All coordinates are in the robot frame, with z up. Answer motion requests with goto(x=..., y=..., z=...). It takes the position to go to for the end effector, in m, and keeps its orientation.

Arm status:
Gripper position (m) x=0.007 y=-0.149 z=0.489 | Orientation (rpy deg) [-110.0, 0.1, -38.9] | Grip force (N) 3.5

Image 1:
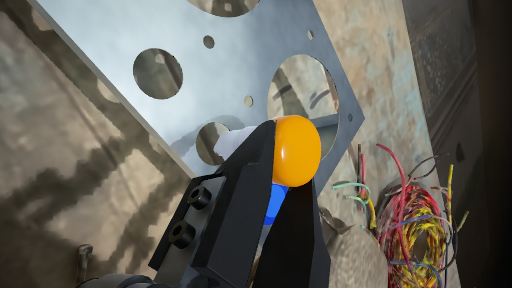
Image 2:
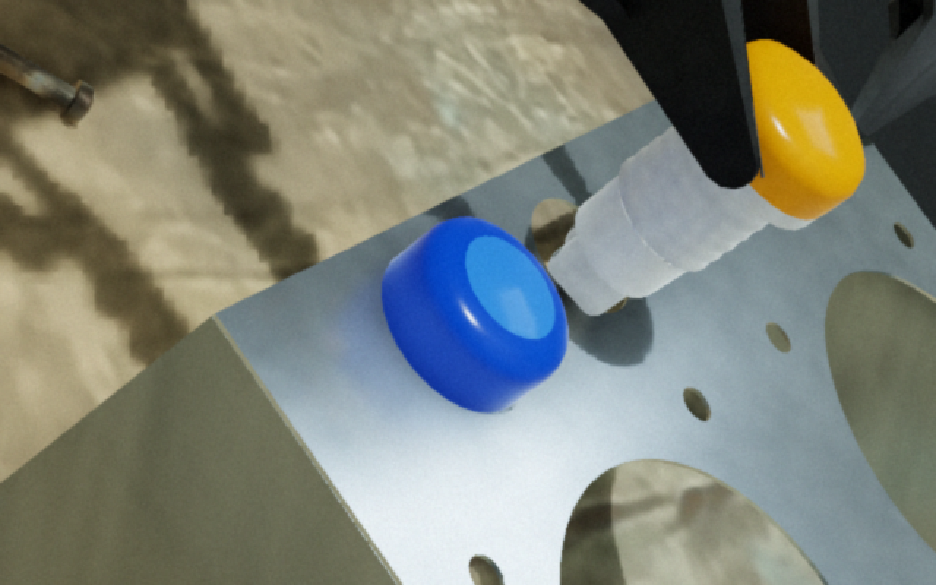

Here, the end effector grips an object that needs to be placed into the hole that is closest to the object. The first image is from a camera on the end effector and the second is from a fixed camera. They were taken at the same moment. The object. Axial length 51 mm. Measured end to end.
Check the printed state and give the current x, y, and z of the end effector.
x=0.007 y=-0.149 z=0.489

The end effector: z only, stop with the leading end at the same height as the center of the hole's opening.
goto(x=0.007, y=-0.149, z=0.489)

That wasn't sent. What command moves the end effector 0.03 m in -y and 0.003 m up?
goto(x=0.007, y=-0.179, z=0.492)
